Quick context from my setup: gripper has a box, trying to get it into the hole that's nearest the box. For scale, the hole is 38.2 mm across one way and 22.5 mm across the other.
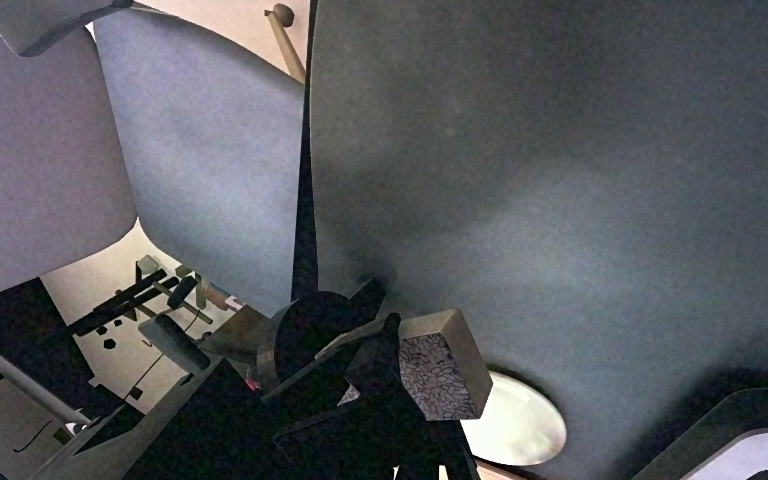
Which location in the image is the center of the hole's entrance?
(333, 352)
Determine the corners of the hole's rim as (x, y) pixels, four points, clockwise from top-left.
(323, 313), (364, 361), (345, 393), (299, 342)
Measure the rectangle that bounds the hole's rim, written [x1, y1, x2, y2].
[299, 313, 364, 393]
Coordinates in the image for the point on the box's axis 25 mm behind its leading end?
(378, 372)
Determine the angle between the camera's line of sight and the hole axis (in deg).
38 degrees
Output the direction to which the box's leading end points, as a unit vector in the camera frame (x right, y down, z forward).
[-0.77, 0.31, 0.56]
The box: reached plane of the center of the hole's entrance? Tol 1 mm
no
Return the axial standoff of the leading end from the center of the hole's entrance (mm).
8.5 mm
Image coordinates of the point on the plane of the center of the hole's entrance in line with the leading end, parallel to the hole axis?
(332, 379)
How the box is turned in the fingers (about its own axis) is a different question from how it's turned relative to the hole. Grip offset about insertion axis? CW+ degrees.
+14°
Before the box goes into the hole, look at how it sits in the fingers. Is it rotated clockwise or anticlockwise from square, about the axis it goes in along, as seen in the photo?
It's rotated clockwise from square.
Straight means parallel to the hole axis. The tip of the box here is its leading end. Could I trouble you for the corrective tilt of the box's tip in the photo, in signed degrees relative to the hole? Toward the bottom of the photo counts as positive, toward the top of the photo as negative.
+4°
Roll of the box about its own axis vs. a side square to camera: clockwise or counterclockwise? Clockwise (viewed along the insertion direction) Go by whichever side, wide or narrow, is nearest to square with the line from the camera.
counterclockwise
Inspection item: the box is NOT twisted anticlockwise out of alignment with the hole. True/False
True
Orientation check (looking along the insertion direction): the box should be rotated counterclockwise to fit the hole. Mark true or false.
True
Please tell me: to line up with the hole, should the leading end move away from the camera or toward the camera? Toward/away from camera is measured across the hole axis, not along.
away
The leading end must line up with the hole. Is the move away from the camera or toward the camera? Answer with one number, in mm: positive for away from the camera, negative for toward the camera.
+4.8
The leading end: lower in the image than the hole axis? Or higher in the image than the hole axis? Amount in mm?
lower, 13.1 mm
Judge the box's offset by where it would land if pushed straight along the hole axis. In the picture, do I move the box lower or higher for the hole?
Move it higher in the picture.
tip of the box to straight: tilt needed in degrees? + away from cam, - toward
+6°
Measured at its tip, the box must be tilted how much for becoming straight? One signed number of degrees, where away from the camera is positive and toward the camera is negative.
+6°
